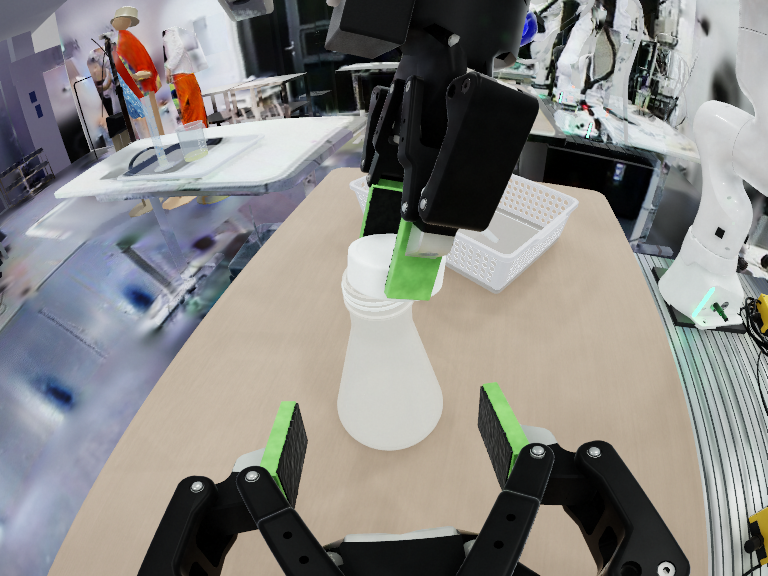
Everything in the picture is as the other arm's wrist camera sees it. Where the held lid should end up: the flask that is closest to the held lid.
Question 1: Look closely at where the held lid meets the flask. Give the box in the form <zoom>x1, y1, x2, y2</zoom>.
<zoom>300, 210, 480, 390</zoom>
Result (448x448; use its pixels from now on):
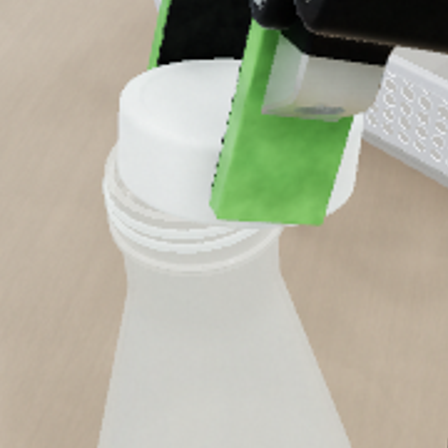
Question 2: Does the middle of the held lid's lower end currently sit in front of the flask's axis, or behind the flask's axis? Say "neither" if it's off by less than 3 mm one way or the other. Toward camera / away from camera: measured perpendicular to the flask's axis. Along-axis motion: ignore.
In front
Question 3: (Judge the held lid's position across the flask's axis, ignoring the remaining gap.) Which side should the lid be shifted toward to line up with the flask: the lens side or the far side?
the far side
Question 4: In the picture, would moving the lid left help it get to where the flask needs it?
Yes
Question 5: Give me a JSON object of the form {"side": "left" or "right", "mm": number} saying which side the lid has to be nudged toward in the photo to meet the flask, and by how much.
{"side": "left", "mm": 10}
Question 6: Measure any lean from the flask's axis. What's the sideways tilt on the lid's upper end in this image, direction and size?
Right, 8°
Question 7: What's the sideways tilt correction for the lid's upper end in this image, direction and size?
Left, 8°
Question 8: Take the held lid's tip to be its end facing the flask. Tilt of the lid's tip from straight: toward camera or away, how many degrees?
Toward, 13°
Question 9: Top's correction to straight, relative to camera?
13° toward the camera.
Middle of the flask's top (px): (193, 160)
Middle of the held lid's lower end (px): (236, 172)
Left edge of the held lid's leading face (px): (118, 167)
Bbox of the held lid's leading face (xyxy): [118, 124, 353, 231]
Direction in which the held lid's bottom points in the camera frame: [-0.06, 0.88, 0.47]
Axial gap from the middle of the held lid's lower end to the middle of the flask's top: 12 mm
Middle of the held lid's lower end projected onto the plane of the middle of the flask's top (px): (238, 211)
